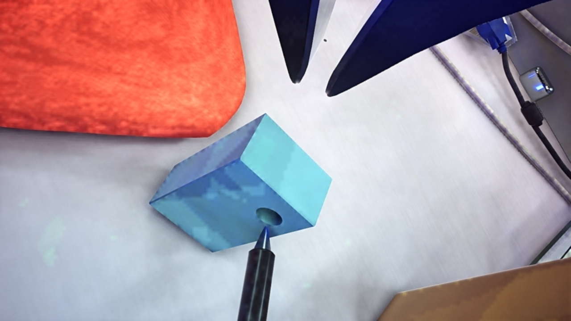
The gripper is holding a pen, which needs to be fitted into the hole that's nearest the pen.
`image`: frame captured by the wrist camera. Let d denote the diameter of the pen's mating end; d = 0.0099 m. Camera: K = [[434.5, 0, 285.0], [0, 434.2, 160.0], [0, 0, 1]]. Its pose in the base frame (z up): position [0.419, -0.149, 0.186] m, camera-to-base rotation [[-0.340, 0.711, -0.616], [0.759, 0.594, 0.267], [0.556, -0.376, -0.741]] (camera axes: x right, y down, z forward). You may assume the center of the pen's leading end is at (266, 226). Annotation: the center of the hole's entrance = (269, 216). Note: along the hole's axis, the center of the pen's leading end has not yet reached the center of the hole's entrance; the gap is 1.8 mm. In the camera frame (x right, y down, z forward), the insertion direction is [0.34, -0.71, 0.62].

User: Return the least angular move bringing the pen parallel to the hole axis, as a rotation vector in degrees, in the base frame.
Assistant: [0, -2, -17]

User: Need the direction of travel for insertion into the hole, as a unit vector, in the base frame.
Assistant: [-1.00, 0.00, 0.00]

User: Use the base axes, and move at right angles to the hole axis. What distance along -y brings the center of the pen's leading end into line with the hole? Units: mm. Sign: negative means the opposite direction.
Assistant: 2.2

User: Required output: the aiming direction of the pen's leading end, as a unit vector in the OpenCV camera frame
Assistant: [0.12, -0.86, 0.49]

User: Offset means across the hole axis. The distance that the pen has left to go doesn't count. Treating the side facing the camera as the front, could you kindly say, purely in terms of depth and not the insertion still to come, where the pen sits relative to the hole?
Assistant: Behind it

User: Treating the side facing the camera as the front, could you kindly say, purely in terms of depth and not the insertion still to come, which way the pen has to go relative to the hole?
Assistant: Toward the front

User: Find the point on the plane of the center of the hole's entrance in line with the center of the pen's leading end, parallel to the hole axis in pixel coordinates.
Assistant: (267, 222)

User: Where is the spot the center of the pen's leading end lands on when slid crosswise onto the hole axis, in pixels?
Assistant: (267, 220)

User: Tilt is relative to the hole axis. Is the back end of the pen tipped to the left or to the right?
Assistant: right

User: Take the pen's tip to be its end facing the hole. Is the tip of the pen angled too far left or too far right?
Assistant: Too far left

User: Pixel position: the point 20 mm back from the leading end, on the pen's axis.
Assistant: (258, 279)

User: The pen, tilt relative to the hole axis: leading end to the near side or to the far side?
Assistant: Near side

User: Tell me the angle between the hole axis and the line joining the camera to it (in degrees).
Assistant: 60
